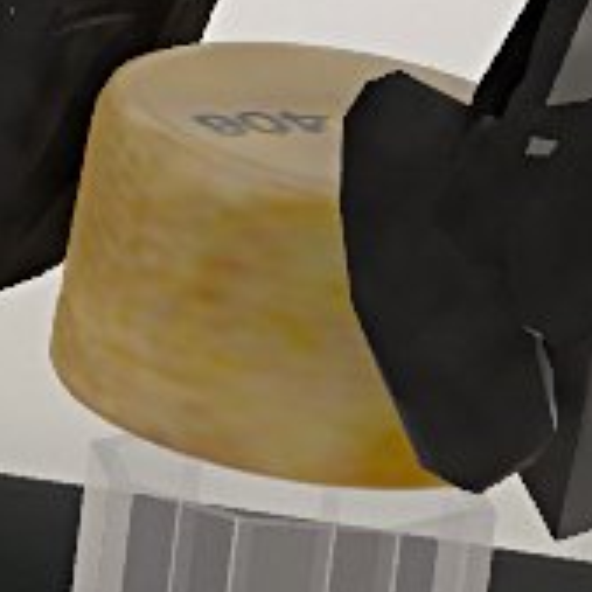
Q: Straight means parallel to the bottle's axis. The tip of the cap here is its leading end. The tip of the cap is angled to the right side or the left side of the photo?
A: It is angled to the left side.

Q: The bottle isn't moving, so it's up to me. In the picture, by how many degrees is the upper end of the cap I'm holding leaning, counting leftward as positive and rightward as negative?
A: -2°

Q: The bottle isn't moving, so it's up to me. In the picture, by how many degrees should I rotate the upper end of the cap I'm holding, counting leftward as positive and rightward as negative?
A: 2°

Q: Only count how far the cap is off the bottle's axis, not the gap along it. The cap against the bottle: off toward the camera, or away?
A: away

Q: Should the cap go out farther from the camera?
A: No

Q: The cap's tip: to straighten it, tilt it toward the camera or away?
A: Toward, by 5°.

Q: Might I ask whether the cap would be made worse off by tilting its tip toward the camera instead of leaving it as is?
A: No

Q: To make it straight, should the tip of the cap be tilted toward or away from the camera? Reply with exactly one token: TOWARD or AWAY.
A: TOWARD
